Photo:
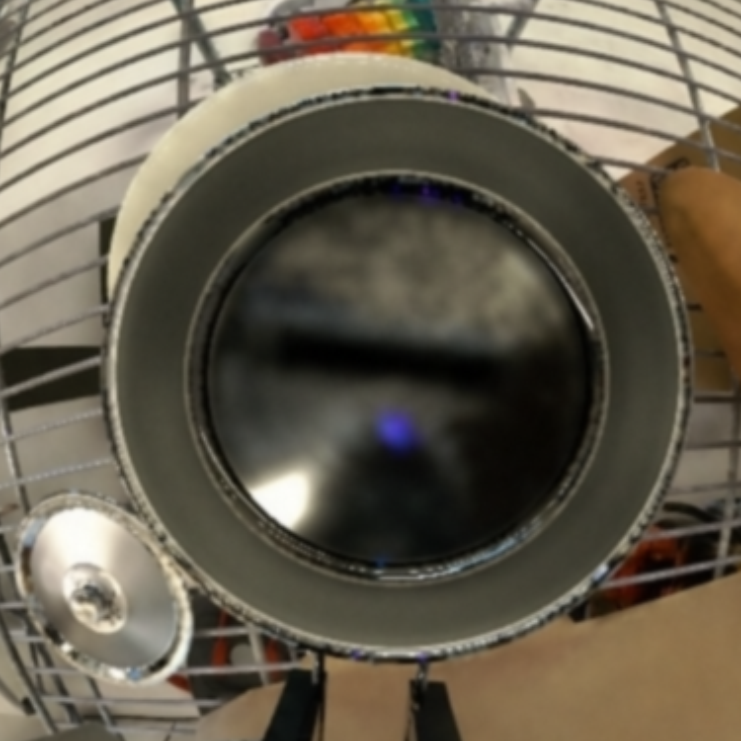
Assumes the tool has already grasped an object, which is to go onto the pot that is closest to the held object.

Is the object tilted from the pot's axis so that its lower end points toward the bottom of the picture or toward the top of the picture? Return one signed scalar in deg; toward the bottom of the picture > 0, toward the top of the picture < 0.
6

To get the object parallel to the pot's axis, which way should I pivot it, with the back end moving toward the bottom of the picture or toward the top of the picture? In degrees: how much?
6 degrees down

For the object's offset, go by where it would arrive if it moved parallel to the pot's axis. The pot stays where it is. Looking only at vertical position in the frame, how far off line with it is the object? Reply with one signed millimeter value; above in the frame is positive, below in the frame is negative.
-30 mm

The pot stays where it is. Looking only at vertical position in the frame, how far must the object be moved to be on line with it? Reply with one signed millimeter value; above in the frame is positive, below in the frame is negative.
+30 mm

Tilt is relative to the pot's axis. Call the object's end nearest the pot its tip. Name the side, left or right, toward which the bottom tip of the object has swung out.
right
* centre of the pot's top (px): x=340, y=239
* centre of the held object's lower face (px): x=397, y=370
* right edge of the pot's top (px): x=579, y=256
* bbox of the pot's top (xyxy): [114, 52, 576, 480]
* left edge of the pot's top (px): x=112, y=268
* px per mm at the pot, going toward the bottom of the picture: 4.2
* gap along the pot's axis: 7 mm
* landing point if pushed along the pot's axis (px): x=395, y=370
